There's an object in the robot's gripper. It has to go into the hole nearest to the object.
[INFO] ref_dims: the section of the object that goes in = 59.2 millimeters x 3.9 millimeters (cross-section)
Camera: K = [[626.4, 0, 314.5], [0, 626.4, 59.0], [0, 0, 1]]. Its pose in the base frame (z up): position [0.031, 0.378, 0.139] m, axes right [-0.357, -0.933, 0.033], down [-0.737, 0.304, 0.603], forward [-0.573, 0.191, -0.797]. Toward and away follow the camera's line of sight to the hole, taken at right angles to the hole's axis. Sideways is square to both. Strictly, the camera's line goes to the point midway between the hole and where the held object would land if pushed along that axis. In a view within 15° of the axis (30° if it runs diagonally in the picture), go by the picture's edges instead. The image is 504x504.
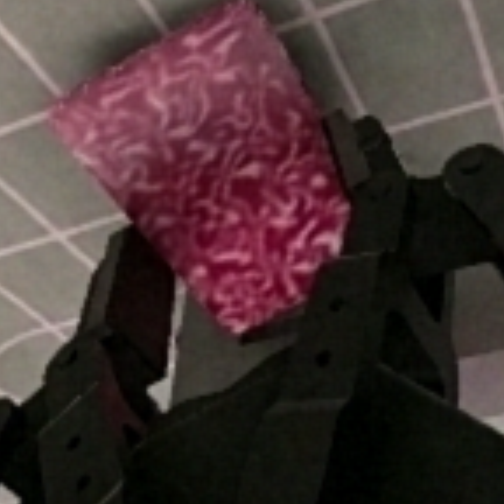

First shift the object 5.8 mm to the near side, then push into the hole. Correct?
Not yet. Swing the object's rear end 13.5 deg to the near side, pivoting on its leading end. Roll it 11.6 deg clockwise, as seen from its rear end. Then make that move, and push it straight in.
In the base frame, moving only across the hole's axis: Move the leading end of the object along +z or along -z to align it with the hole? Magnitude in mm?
+z, 5.2 mm
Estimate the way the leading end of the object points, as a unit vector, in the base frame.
[-0.97, -0.13, 0.19]
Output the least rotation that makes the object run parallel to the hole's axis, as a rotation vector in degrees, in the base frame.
[0, -11, -8]
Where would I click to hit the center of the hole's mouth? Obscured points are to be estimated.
[331, 316]
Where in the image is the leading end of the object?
[314, 289]
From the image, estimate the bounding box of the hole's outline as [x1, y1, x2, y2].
[239, 284, 431, 346]
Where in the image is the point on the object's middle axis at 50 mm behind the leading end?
[226, 167]
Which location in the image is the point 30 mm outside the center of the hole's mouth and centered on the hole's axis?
[294, 260]
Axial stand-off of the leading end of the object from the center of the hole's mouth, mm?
7.3 mm
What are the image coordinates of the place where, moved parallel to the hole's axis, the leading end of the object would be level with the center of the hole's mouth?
[323, 302]
